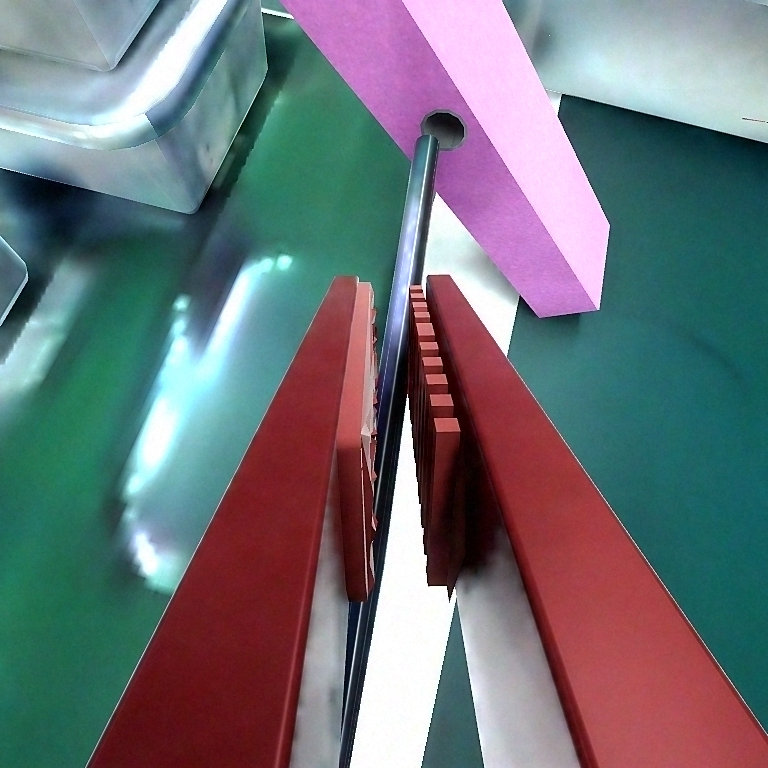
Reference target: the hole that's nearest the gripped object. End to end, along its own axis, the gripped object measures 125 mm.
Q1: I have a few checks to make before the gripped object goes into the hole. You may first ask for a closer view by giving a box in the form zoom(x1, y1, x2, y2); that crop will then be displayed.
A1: zoom(330, 50, 520, 240)
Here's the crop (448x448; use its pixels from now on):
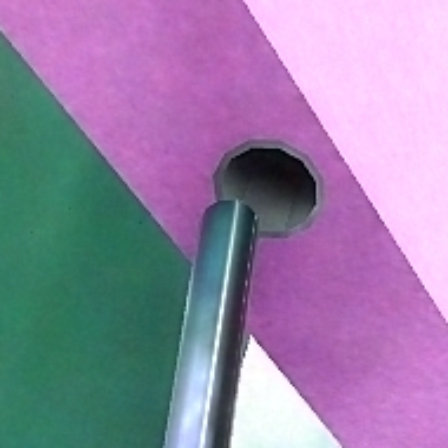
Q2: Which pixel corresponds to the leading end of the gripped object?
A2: [230, 215]
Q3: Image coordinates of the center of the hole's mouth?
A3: [268, 191]
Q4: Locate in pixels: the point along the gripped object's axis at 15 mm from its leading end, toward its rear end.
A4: [212, 342]
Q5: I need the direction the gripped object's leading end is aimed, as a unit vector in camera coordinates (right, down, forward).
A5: [0.14, -0.93, 0.33]
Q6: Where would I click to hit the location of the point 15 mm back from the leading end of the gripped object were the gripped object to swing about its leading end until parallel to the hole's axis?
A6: [193, 340]
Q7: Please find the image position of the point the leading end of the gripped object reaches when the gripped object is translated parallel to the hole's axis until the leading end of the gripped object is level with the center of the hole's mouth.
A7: [236, 198]
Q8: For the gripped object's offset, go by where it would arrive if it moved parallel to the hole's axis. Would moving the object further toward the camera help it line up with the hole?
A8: Yes
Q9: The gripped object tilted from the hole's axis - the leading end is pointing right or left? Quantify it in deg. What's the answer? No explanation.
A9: 7 deg left
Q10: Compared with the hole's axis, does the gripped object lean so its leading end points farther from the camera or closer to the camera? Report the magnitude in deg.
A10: 1 deg farther
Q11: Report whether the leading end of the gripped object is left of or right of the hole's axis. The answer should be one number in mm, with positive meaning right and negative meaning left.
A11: -3
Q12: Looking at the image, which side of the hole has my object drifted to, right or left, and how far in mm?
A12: Left, 3 mm
